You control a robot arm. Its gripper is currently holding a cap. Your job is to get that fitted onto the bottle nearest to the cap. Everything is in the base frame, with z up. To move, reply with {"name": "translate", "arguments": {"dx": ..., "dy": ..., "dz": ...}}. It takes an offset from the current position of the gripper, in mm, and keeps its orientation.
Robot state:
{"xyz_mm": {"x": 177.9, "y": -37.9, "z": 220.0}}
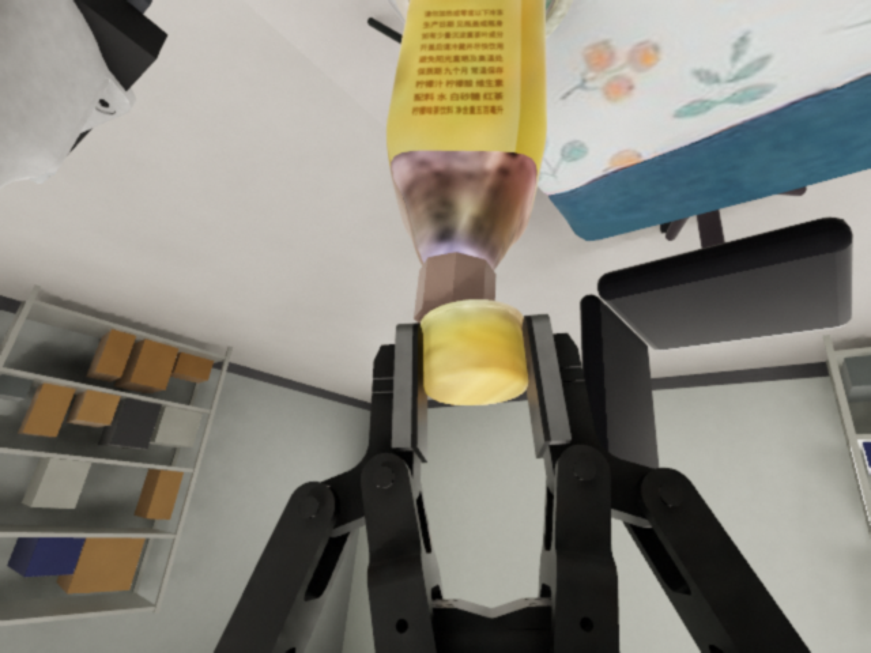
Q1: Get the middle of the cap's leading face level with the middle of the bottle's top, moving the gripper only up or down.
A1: {"name": "translate", "arguments": {"dx": 0.0, "dy": 0.0, "dz": -3.5}}
